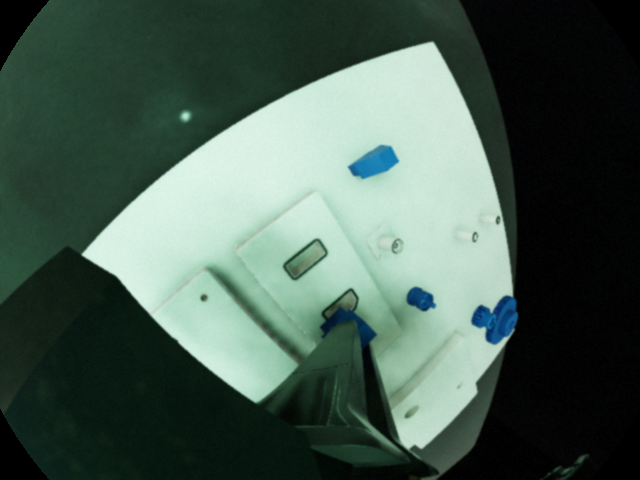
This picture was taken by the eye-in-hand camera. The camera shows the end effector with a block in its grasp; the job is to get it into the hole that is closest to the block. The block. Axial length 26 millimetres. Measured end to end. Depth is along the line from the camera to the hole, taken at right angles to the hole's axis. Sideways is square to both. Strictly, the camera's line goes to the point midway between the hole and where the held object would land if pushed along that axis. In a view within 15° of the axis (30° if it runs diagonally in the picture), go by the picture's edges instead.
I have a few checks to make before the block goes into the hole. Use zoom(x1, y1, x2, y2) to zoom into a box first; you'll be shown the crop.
zoom(280, 270, 390, 380)
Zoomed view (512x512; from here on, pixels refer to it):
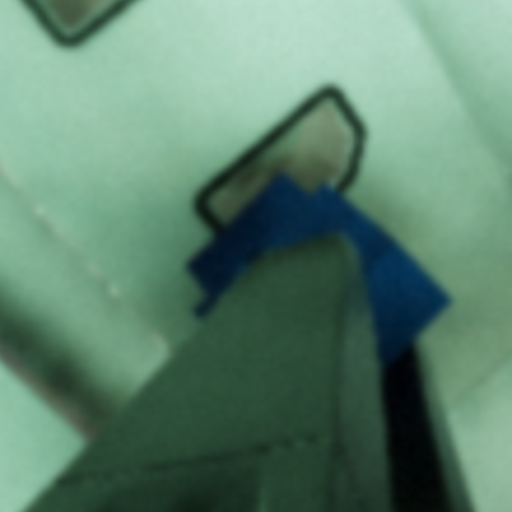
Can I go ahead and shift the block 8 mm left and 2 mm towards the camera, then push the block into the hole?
Not yet. That move goes the wrong way. Shift the block 8 mm right and 2 mm towards the camera. Then guide it straight in.
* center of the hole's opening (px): (289, 178)
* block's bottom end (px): (251, 236)
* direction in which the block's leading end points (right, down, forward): [-0.36, -0.16, 0.92]
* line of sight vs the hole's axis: 36.9 degrees
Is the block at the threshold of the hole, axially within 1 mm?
yes
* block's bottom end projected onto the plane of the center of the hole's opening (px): (251, 235)
